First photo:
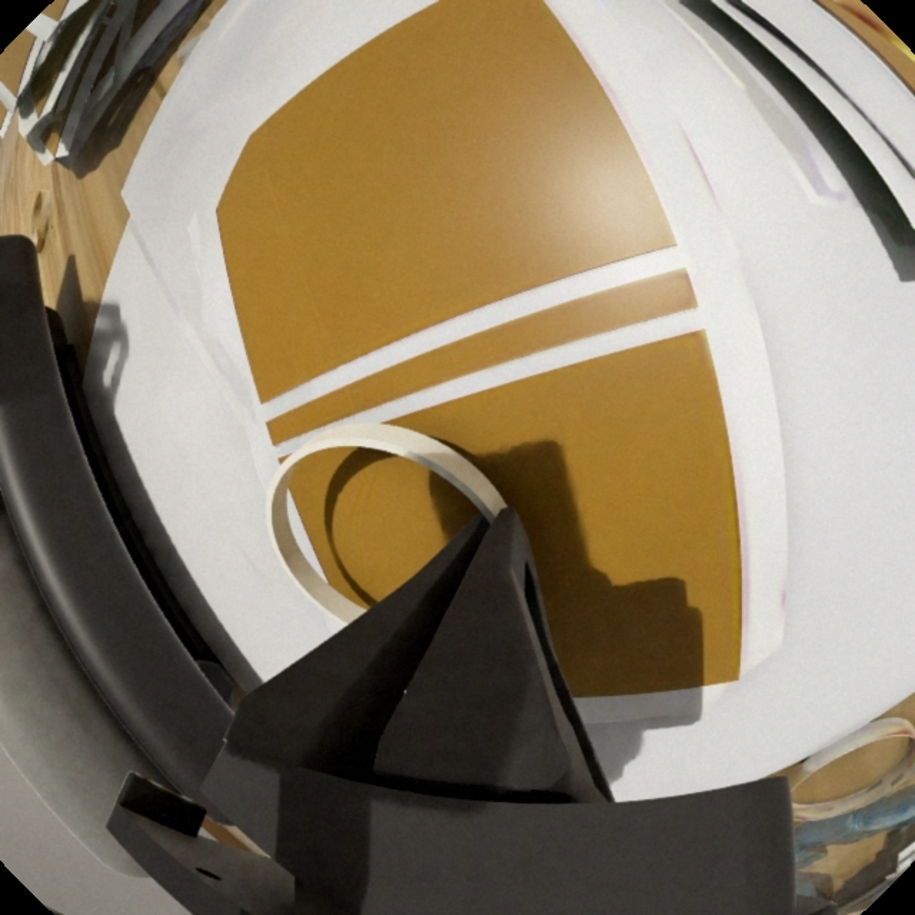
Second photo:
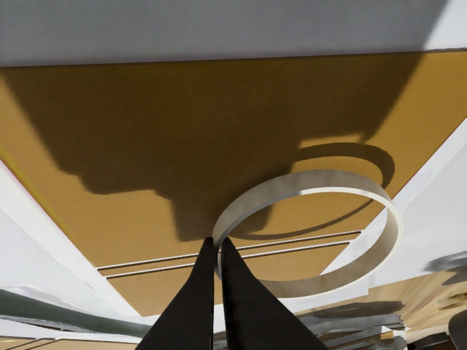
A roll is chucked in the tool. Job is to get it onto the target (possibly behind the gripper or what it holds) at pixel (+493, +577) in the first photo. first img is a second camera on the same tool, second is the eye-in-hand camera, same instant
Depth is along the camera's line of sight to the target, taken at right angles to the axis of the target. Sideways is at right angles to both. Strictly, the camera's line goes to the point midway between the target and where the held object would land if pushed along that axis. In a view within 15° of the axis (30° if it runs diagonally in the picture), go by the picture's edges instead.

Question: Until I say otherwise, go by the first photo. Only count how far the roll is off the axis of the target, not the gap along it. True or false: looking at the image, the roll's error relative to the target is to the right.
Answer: False

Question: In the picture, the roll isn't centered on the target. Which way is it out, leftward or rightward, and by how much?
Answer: Leftward, 32 mm

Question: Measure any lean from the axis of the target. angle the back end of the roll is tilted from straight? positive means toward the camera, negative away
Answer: -2.5°

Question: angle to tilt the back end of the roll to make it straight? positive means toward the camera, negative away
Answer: +2.5°

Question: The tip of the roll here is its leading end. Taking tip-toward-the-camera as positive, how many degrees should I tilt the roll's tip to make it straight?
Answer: -2.5 degrees

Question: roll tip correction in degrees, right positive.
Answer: 12.6

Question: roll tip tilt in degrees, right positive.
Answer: -12.6

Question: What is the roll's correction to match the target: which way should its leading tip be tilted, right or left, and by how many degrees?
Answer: Right, 12.6 degrees
